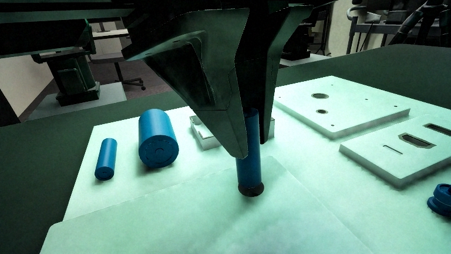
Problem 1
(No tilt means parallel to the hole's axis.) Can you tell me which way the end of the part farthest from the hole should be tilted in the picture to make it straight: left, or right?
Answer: Right

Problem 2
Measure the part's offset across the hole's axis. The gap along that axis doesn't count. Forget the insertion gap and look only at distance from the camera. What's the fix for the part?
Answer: Move it toward the camera.

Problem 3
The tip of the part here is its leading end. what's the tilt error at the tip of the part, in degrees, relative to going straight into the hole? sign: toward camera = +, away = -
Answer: +3°

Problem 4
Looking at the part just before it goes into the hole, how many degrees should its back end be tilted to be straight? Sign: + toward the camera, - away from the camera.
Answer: +3°
